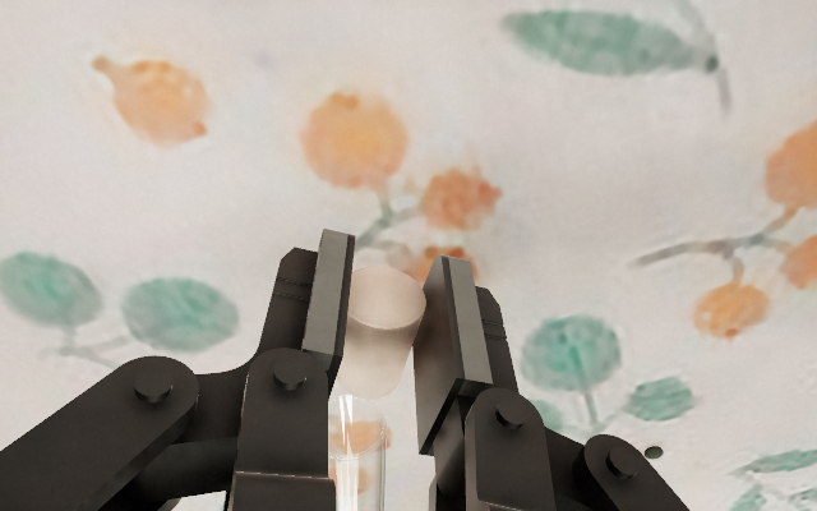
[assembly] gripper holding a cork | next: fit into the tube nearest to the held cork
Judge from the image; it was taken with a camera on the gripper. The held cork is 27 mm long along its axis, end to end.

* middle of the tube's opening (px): [346, 424]
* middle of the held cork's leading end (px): [367, 373]
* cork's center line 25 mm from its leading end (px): [381, 301]
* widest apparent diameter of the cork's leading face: 66 px
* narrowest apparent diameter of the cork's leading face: 53 px
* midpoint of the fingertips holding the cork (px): [384, 296]
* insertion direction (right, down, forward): [-0.04, 0.81, 0.58]
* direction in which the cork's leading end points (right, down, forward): [-0.16, 0.74, 0.65]
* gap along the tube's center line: 9.6 mm
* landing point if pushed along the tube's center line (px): [367, 400]
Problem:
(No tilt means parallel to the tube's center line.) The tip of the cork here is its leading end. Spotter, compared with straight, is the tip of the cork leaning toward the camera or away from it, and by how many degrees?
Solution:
Away from the camera, 6°
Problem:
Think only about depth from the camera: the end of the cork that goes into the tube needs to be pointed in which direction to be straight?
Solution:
Toward the camera
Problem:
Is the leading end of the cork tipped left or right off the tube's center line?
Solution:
left
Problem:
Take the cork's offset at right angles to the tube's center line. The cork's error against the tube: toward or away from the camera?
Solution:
Away
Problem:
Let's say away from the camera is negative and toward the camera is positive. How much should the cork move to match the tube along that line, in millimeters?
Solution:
+7.4 mm
